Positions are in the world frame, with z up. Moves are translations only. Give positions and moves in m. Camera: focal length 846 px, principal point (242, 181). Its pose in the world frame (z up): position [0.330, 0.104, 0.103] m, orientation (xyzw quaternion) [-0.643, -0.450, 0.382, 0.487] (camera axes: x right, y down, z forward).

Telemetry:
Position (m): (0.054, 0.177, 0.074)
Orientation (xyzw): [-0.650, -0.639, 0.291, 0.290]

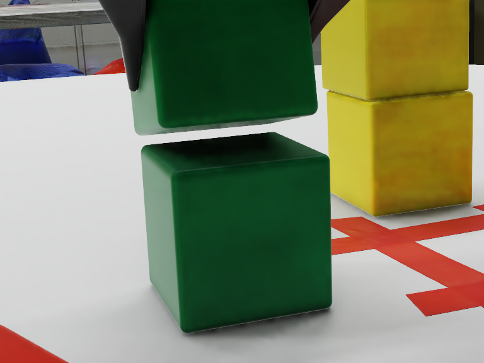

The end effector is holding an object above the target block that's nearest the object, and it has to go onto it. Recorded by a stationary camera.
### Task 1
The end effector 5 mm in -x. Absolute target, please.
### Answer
(0.049, 0.177, 0.074)
